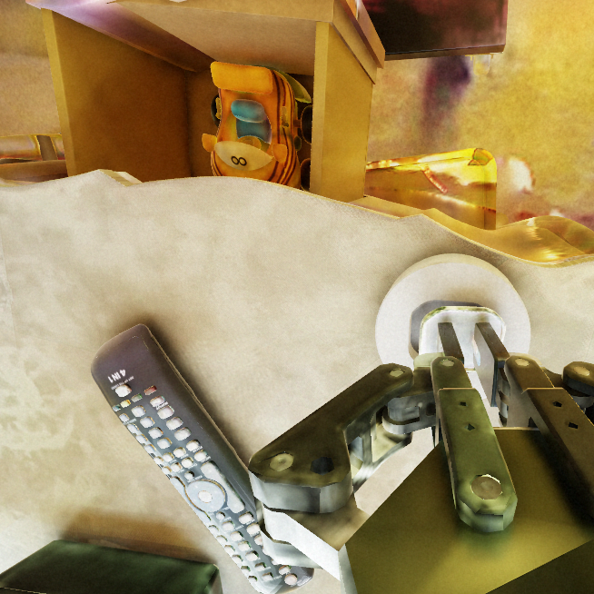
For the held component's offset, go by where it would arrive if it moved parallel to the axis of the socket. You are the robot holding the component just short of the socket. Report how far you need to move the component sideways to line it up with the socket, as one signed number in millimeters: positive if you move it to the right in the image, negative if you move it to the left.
-4.7 mm
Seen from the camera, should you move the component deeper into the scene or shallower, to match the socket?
Deeper
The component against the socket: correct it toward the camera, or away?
away
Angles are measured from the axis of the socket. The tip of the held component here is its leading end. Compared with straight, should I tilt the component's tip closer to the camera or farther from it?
Farther from the camera.
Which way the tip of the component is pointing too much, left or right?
It points too much to the left.
